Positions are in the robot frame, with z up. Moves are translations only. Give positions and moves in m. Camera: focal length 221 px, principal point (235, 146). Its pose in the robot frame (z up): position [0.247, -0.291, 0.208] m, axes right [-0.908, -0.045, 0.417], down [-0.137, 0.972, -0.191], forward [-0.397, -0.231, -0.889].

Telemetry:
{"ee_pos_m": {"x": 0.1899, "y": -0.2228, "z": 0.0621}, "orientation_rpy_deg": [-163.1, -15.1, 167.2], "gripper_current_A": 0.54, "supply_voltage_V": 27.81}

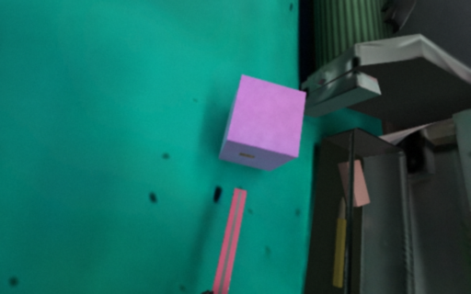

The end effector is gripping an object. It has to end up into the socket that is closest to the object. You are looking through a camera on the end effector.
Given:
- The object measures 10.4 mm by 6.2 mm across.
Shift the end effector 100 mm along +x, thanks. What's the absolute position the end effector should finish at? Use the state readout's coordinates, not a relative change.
{"x": 0.2899, "y": -0.2228, "z": 0.0621}
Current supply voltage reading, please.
27.81 V
